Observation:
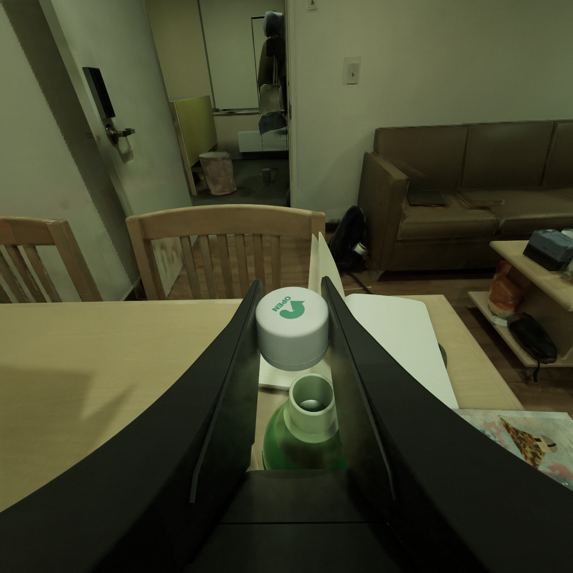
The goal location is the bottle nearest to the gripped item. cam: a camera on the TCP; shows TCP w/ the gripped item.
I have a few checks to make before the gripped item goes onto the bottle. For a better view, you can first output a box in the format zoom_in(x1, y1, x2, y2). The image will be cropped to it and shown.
zoom_in(220, 270, 380, 430)
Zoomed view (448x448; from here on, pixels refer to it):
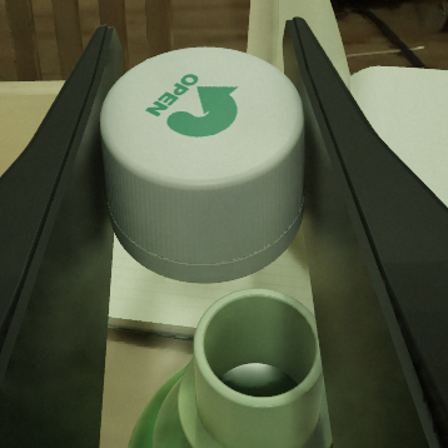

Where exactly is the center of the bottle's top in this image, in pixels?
(259, 343)

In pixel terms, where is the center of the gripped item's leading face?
(206, 201)

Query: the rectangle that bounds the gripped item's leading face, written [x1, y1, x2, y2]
[110, 133, 303, 284]

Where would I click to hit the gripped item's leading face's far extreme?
(208, 133)

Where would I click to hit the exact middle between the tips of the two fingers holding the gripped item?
(195, 32)

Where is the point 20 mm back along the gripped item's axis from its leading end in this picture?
(201, 110)

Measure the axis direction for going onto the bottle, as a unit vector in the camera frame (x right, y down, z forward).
[0.04, 0.80, 0.59]

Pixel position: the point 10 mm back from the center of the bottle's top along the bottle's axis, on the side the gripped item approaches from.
(260, 311)

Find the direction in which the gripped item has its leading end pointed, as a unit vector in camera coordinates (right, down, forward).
[0.05, 0.78, 0.62]

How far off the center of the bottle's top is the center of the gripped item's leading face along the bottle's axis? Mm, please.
39.3 mm

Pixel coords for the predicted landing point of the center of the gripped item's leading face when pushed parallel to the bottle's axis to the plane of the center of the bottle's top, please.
(211, 342)

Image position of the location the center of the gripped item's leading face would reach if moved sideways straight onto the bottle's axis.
(263, 201)

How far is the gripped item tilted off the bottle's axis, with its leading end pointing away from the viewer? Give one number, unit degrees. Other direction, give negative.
1.9

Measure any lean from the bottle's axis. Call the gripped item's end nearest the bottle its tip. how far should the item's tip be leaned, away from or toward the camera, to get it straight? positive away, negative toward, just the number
-1.9°

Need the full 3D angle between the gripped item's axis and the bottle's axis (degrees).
2.0 degrees
